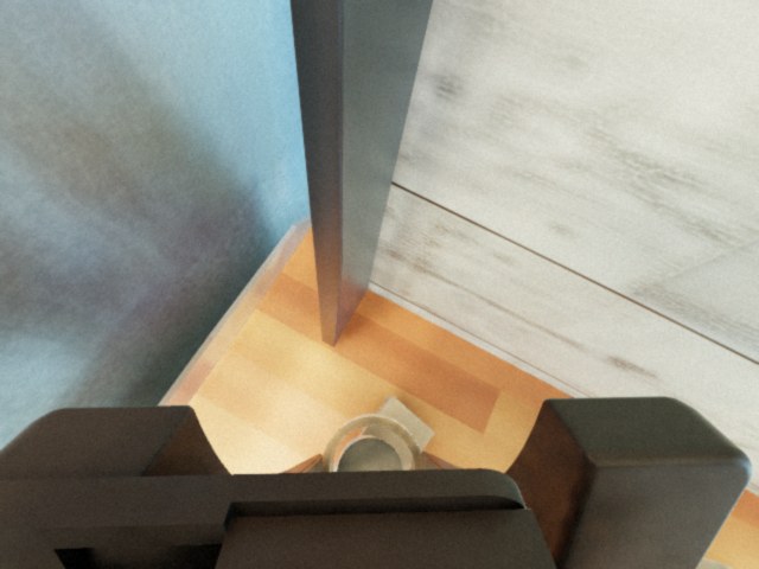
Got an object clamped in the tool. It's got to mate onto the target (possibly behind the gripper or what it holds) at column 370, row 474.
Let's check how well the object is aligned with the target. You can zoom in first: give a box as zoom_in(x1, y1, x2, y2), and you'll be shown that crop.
zoom_in(270, 369, 470, 569)
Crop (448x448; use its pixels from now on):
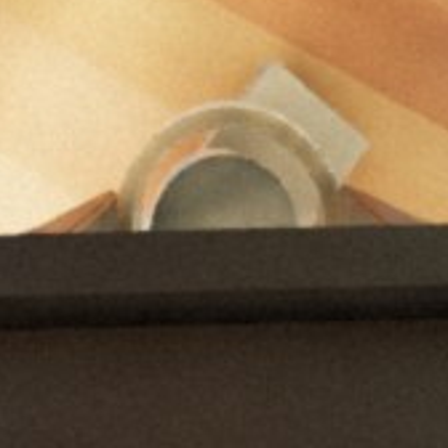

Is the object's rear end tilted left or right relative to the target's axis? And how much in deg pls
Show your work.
Leading end at (229, 212)
10 mm back along its center line: (229, 224)
If it were straight, that would be at (233, 218)
The difference has a component of 4.1 px left
At about 5.63 px/mm, that's 4.1 / 5.63 = 0.7 mm
Its rear end leans asin(0.7 / 10) = 4° that way, so its leading end points right
=> Left, 4°

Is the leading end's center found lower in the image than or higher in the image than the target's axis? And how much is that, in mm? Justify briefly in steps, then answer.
Leading end at (229, 212), target at (224, 235)
Gap along the axis ≈ 3.4 mm
Pushed straight on, it lands at (227, 210)
Its miss has a component of 25.7 px toward the top of the picture
Scale that way ≈ 5.77 px/mm
Offset = 25.7 / 5.77 = 4.5 mm
=> Higher, 4.5 mm

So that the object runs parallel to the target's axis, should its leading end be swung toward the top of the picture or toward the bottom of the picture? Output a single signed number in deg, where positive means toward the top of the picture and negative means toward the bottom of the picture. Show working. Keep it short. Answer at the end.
Leading end at (229, 212)
10 mm back along its center line: (229, 224)
If it were straight, that would be at (233, 218)
The difference has a component of 5.3 px toward the bottom of the picture
At about 6.24 px/mm, that's 5.3 / 6.24 = 0.8 mm
Its rear end leans asin(0.8 / 10) = 5° that way, so its leading end points toward the top of the picture
=> -5

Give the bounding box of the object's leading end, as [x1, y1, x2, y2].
[122, 100, 335, 331]

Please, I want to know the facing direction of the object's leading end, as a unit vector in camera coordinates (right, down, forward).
[-0.02, 0.26, 0.96]

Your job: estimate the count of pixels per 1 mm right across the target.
5.2
